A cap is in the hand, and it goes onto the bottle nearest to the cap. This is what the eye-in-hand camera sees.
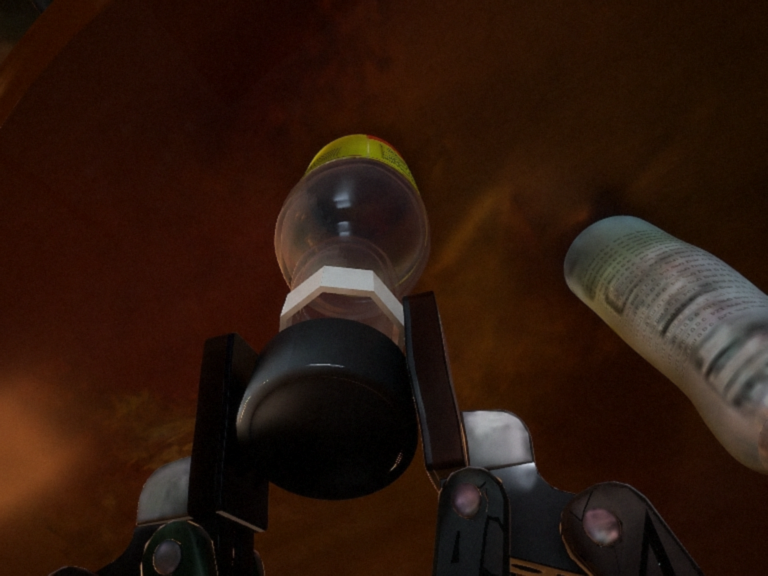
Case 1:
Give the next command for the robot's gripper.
Tilt the cap's tail end 8 degrees toward the camera, pivoting on its leading end. Move the cap 6.7 mm toward the camera. Then push it straight on.

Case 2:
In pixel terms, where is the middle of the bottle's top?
[340, 346]

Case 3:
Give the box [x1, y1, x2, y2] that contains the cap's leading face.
[253, 315, 413, 441]

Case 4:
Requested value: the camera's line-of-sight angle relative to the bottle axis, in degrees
27 degrees

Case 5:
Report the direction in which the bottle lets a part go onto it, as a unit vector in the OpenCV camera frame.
[-0.03, -0.35, 0.94]

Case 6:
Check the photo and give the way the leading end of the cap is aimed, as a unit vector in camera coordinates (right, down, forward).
[0.00, -0.49, 0.87]

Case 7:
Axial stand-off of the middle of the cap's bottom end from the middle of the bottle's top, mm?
4.7 mm

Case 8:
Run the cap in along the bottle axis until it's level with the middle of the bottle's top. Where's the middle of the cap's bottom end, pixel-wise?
[334, 372]
